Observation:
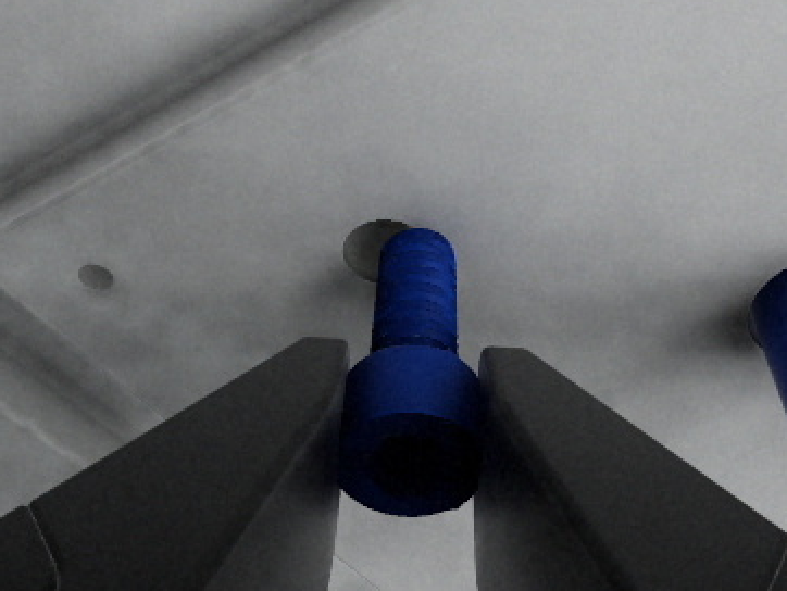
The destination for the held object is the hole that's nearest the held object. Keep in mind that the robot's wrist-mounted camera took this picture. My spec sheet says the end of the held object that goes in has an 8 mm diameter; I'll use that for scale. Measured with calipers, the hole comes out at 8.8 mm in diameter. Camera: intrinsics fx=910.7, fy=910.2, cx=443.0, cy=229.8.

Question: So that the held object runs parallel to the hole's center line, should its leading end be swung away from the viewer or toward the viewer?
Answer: Toward
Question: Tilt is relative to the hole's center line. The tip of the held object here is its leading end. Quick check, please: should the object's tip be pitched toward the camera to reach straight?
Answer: Yes
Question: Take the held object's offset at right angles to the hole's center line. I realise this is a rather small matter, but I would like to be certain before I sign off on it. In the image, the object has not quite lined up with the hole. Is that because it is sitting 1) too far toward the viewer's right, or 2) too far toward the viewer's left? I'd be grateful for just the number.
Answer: 1
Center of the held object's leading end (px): (417, 259)
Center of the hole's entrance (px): (385, 253)
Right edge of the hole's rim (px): (428, 256)
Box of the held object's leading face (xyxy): [379, 227, 455, 289]
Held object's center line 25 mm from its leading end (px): (410, 438)
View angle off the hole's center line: 42°
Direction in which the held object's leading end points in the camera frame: [0.00, -0.56, 0.83]
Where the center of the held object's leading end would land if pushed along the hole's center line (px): (417, 254)
